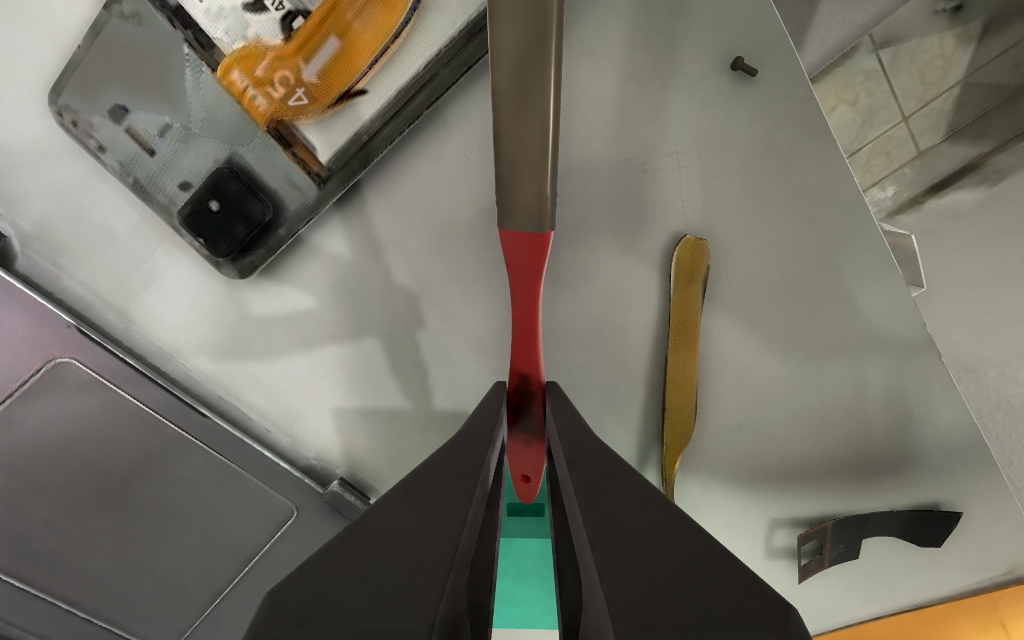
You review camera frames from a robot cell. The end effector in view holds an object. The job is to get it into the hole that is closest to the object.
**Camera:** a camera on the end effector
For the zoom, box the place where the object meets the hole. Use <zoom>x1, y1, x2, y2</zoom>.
<zoom>420, 410, 580, 570</zoom>
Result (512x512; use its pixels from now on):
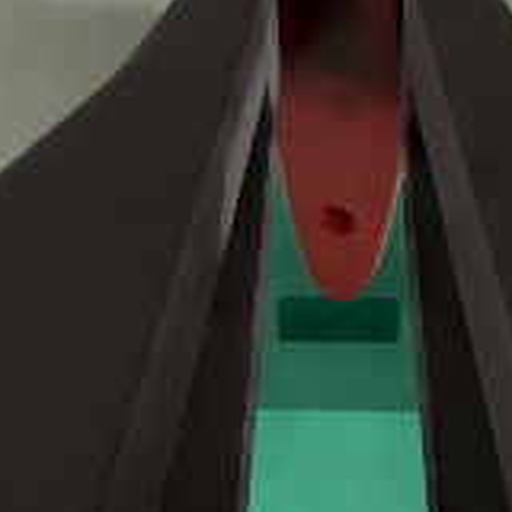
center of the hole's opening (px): (338, 318)
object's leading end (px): (342, 284)
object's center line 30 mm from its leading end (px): (341, 94)
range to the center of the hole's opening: 14.9 cm
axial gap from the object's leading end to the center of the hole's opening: 3 mm
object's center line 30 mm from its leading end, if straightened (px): (343, 61)
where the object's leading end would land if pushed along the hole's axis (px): (342, 301)
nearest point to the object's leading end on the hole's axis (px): (338, 301)

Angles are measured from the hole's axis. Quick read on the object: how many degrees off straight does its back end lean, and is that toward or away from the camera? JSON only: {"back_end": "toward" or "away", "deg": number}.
{"back_end": "toward", "deg": 8.3}

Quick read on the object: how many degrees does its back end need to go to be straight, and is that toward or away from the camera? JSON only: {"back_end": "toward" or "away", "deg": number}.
{"back_end": "away", "deg": 8.3}

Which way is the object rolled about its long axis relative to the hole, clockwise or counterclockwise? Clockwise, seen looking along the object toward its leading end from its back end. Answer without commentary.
clockwise

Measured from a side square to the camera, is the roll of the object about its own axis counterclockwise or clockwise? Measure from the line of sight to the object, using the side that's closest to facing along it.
clockwise
